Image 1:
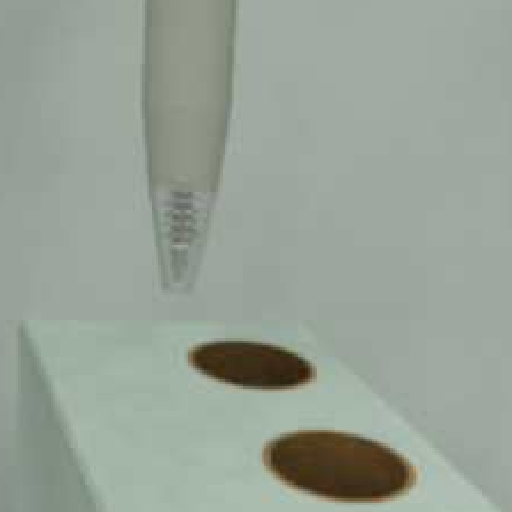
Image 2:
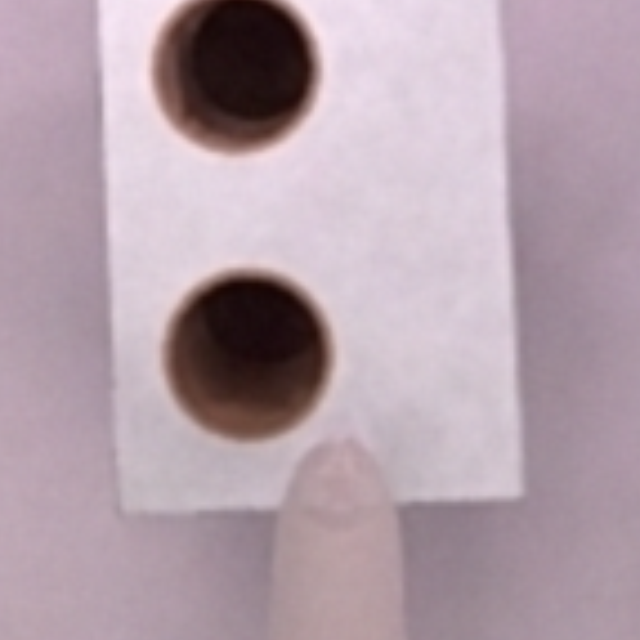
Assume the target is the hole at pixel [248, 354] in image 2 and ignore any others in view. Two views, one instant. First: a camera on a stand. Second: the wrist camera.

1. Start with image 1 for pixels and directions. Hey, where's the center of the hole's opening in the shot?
(252, 363)

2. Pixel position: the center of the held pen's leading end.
(178, 292)

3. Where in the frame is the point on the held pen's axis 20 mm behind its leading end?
(186, 119)

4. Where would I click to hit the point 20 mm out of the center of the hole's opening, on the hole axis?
(274, 202)

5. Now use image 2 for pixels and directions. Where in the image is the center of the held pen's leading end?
(339, 432)

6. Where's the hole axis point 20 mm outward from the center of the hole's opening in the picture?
(236, 392)

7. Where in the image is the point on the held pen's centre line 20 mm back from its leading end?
(338, 522)

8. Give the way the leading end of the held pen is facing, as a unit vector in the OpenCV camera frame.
[0.01, -0.11, 0.99]

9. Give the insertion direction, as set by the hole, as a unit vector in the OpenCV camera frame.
[0.02, 0.06, 1.00]

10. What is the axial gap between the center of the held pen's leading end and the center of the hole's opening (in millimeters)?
6.8 mm

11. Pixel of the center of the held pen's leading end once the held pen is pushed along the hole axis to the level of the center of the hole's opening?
(340, 418)

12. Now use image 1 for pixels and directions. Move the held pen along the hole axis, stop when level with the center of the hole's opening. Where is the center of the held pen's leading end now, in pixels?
(173, 345)

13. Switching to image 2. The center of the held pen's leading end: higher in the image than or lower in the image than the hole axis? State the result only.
lower

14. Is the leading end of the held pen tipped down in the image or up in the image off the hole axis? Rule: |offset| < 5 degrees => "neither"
up

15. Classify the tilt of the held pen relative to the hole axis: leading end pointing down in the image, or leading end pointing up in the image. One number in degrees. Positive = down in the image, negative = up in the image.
-10.0
